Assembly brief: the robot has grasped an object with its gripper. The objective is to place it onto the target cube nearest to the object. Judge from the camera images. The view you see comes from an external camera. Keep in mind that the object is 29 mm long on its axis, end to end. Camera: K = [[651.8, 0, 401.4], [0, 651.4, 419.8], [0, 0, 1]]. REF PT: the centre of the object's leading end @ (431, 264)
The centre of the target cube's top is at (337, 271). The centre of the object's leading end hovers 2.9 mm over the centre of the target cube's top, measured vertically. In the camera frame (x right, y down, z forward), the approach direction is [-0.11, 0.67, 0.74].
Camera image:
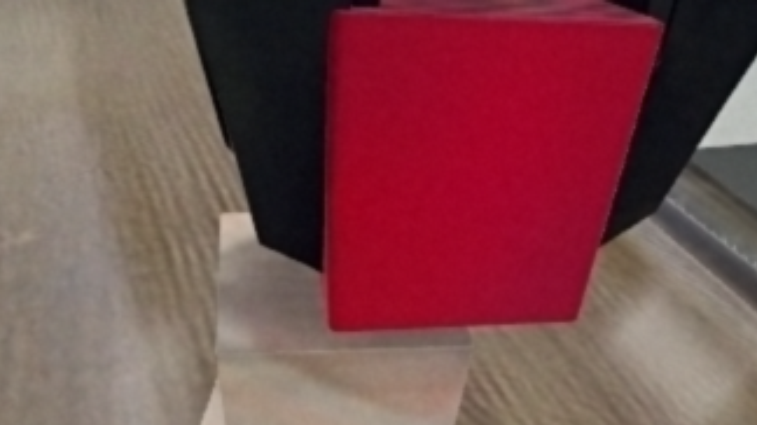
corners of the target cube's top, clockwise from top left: (218, 208), (430, 212), (477, 346), (213, 352)
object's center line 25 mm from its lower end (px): (455, 38)
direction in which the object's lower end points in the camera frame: [-0.07, 0.75, 0.66]
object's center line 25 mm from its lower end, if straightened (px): (469, 48)
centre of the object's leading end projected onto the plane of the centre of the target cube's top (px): (428, 283)
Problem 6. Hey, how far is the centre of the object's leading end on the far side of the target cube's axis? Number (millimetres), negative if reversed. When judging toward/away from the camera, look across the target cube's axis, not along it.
-0.1
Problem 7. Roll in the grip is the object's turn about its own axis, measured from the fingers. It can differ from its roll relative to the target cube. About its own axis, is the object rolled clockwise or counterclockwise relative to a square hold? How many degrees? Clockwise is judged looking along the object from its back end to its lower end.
clockwise, 7°
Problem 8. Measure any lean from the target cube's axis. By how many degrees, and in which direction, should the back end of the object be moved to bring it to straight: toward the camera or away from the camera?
7°, toward the camera
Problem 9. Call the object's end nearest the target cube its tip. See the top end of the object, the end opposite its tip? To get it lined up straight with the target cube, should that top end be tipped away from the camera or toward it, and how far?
Toward the camera, 7 degrees.
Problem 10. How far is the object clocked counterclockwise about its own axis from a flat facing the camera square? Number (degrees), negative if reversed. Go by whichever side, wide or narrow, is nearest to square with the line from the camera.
15
